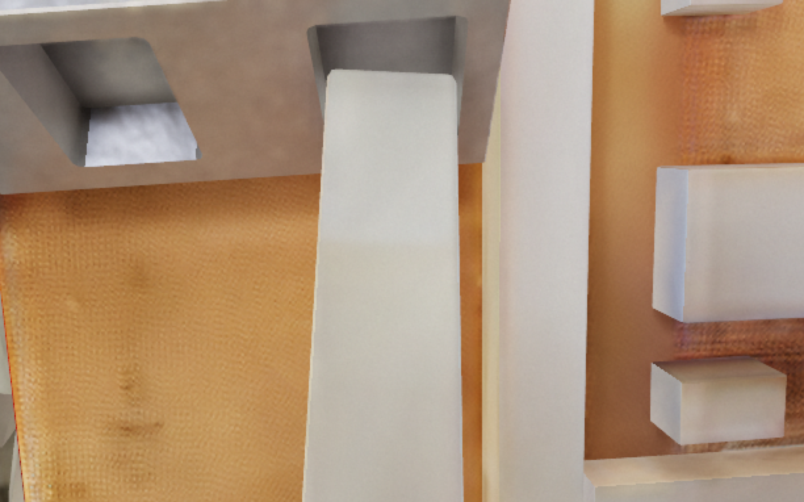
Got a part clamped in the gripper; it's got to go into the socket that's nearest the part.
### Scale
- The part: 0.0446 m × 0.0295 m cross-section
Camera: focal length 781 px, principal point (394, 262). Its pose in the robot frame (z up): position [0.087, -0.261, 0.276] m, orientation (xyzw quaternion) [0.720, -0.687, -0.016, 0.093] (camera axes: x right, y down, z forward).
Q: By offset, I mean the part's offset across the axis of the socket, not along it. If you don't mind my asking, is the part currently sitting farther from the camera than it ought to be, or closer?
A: farther
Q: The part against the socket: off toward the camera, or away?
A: away
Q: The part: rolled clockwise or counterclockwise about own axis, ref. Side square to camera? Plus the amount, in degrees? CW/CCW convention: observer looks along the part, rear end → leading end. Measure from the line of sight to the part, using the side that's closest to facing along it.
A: 2 deg clockwise
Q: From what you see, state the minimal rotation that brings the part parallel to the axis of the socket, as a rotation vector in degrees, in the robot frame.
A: [2, 2, 4]
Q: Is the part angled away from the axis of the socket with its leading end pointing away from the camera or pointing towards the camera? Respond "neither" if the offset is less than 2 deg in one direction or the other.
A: neither
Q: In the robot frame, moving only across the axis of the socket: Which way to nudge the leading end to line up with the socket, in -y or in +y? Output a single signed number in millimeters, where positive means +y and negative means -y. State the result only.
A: 0
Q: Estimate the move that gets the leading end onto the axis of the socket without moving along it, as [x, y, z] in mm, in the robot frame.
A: [5.6, 0.4, 8.7]
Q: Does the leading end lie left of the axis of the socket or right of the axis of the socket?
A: Left
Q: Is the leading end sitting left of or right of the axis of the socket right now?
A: Left
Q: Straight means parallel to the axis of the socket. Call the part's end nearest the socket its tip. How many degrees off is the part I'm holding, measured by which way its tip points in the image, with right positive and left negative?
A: 4°
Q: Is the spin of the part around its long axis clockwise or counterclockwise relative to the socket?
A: Clockwise
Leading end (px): (388, 121)
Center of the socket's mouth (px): (390, 91)
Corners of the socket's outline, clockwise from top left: (305, 25), (469, 14), (457, 142), (329, 150)
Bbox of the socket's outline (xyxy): [305, 14, 469, 150]
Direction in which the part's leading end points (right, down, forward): [0.02, -0.93, 0.38]
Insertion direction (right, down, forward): [-0.06, -0.91, 0.40]
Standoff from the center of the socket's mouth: 2 mm
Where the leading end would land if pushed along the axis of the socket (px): (387, 115)
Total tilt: 5 deg
